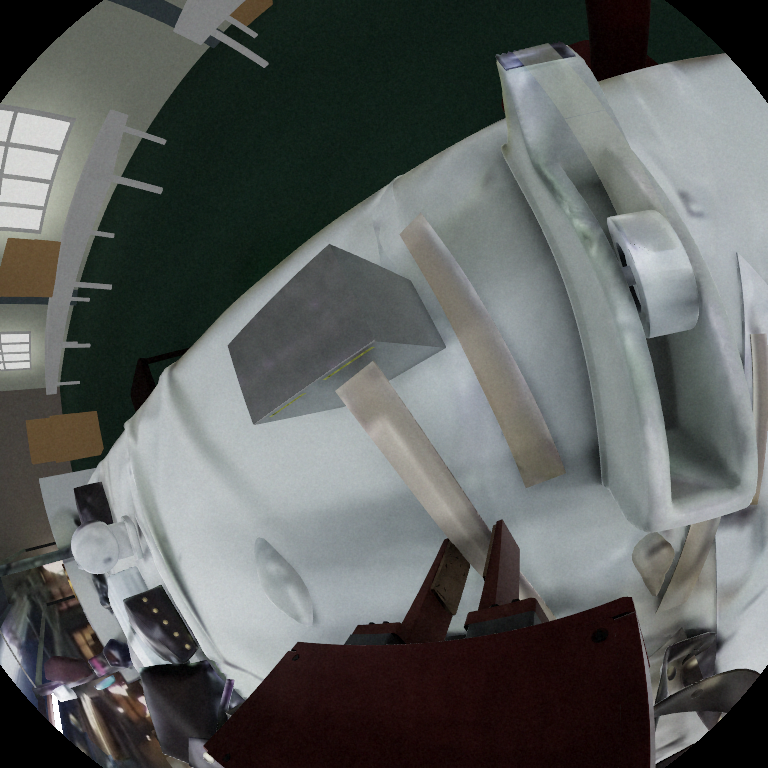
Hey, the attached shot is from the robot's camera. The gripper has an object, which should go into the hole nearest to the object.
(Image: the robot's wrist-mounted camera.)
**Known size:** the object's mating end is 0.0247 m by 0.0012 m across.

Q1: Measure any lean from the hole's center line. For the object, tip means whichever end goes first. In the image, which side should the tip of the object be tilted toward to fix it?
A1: Right

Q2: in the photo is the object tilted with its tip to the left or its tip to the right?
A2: left

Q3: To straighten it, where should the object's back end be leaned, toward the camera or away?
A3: It should be leaned toward the camera.

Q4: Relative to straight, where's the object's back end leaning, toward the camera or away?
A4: It's leaning away from the camera.

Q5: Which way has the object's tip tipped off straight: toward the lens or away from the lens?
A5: Toward the lens, by 15°.
